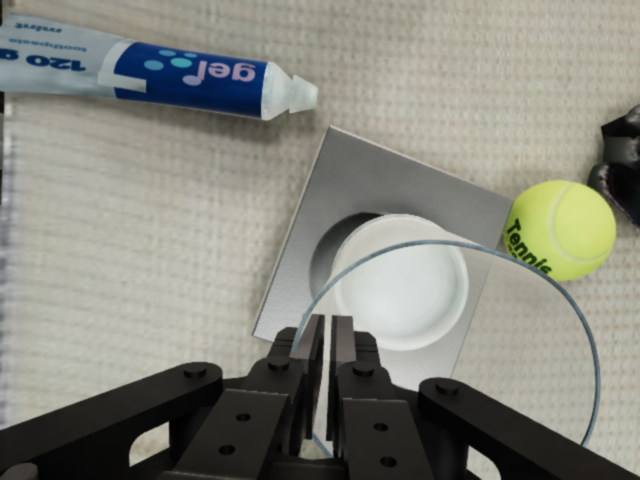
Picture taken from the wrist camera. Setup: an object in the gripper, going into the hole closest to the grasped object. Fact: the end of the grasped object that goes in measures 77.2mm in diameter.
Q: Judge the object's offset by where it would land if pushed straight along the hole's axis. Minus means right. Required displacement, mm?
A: 10.5 mm

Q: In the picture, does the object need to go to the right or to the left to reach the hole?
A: It needs to go to the left.

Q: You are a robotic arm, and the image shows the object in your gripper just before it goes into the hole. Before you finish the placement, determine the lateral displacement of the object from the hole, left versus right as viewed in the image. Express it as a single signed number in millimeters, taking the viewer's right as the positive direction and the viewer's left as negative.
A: +10.5 mm

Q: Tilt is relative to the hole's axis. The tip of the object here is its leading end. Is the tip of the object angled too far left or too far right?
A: Too far right

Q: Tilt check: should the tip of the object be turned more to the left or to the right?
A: left

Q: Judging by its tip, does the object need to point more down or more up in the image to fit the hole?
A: down

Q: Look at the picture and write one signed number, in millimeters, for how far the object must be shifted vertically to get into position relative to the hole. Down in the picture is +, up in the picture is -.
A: -1.4 mm

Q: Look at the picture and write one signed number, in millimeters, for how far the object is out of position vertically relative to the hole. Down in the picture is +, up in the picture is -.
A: +1.4 mm
